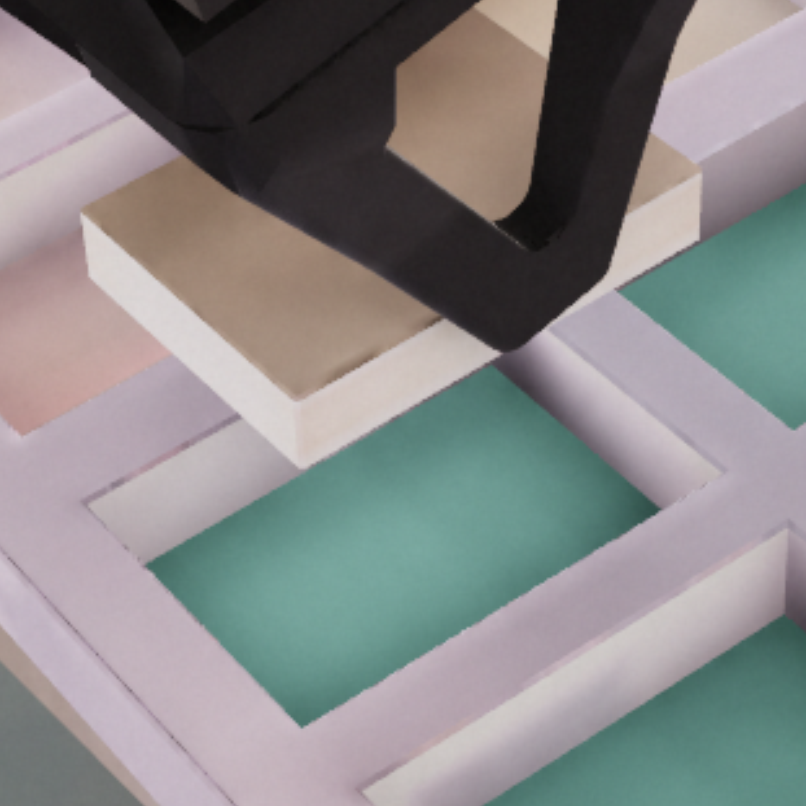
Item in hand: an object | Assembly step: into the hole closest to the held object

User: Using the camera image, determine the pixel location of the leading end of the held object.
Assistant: [392, 259]
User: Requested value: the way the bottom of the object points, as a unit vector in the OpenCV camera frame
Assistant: [0.10, 0.74, 0.66]
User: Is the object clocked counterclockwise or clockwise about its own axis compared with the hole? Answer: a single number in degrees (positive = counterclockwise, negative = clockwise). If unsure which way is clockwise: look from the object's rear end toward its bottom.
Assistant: +1
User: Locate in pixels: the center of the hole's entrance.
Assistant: [400, 487]
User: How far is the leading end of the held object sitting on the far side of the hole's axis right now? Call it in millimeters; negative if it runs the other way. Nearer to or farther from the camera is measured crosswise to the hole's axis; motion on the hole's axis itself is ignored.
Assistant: +8.2
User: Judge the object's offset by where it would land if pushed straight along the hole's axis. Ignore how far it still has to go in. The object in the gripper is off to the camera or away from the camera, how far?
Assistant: Away from the camera, 8.2 mm.
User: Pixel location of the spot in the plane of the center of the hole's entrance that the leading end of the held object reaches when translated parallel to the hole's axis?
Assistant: [405, 433]
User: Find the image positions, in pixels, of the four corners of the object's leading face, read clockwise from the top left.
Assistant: [87, 277], [471, 72], [702, 240], [301, 473]
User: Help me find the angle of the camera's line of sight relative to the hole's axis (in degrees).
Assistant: 43 deg
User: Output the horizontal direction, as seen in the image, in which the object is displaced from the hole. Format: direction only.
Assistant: right
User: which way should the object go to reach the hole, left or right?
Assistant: left
